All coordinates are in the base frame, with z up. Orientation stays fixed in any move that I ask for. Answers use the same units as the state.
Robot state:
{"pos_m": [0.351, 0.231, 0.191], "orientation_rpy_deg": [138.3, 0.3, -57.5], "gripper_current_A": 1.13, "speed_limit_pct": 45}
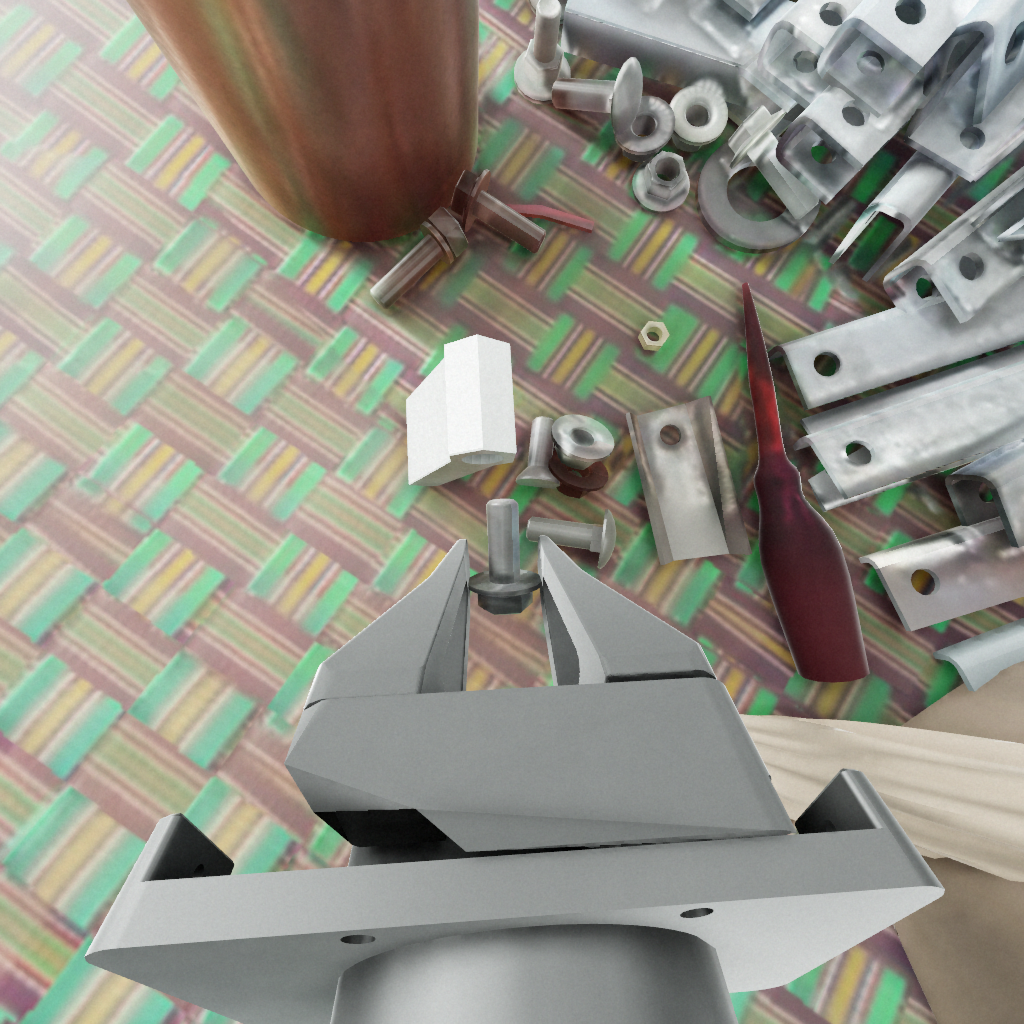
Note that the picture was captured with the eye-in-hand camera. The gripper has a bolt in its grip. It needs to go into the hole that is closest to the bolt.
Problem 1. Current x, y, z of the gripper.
[0.351, 0.231, 0.191]
